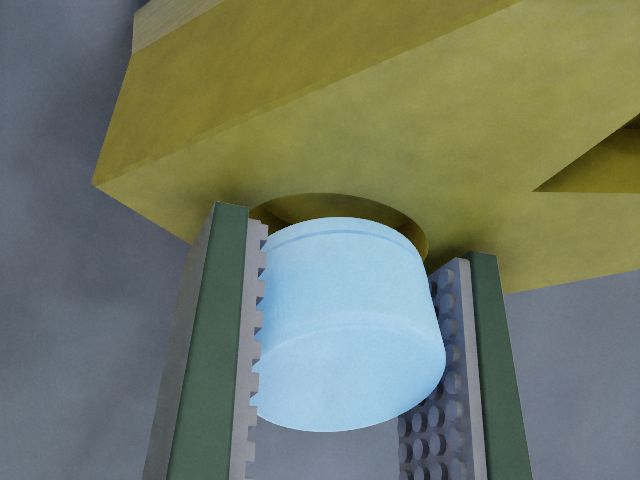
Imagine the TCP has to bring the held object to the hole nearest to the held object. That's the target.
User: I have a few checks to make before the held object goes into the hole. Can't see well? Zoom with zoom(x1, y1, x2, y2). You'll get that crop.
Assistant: zoom(160, 110, 530, 480)
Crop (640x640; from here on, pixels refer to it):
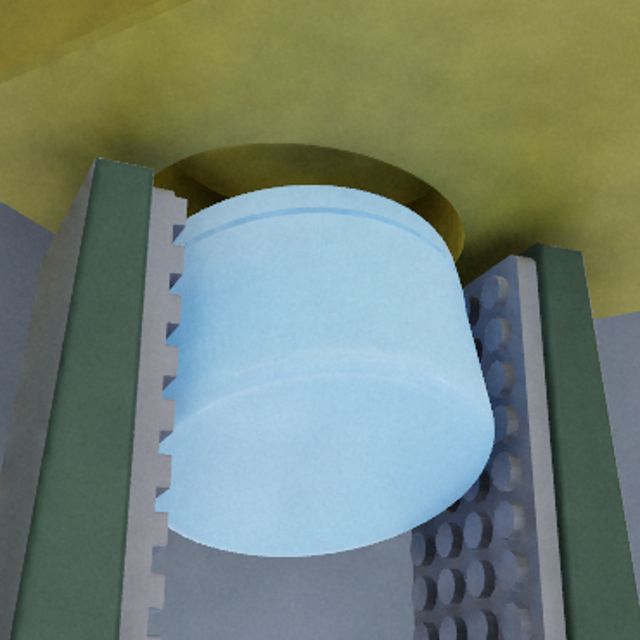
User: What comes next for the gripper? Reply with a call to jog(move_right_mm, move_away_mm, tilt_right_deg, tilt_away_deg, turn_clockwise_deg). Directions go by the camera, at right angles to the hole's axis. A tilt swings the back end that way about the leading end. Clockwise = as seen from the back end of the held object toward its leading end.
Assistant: jog(0.0, 0.0, -11, 15, 0)
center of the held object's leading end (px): (291, 301)
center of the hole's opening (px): (298, 234)
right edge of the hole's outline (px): (462, 250)
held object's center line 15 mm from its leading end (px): (310, 434)
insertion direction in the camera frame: [0.10, -0.87, 0.49]
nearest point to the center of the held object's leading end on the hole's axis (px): (291, 301)
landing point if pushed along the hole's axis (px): (298, 234)
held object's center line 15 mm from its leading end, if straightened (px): (276, 453)
